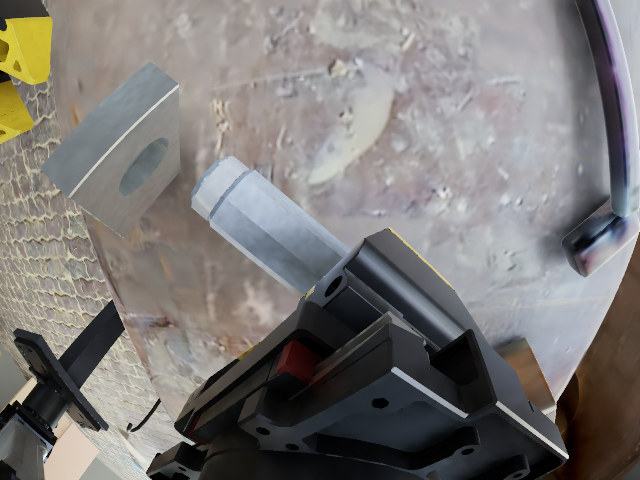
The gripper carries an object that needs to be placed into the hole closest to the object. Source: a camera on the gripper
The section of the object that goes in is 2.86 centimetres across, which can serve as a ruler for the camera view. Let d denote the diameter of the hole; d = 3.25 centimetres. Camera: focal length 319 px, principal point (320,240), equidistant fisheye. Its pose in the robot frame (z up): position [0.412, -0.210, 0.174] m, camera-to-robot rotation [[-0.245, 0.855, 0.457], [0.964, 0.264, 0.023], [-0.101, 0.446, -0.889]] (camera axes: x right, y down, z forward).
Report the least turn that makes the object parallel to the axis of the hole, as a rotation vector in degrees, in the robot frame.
[-3, 1, -2]

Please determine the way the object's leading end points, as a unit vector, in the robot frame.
[-0.43, -0.90, -0.06]

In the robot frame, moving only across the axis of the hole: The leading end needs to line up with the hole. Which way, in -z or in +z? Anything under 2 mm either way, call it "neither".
+z

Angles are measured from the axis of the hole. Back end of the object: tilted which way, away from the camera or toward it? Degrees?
Toward the camera, 4°

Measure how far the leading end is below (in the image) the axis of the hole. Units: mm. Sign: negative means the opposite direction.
-14.6

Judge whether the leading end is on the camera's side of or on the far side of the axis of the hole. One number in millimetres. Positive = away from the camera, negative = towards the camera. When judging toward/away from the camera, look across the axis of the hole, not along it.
-1.2

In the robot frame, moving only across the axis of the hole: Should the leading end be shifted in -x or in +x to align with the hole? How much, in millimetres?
11.7 mm +x

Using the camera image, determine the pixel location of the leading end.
(208,178)

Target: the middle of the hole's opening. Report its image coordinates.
(144,167)

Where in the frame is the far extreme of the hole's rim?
(153,172)

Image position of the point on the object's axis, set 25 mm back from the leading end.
(251,214)

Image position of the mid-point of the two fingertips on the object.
(348,289)

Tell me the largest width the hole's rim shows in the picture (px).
73

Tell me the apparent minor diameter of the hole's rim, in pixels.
23

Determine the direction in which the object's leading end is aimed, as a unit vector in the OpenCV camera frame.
[-0.76, -0.63, -0.17]

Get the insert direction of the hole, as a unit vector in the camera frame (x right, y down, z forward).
[-0.75, -0.62, -0.23]

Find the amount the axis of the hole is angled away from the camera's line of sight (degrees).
71

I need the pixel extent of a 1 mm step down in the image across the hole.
2.2

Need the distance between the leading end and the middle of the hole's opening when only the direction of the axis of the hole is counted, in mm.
27.0

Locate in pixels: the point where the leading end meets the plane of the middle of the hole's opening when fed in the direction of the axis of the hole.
(164,141)

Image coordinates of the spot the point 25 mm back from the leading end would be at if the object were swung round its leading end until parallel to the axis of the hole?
(251,214)
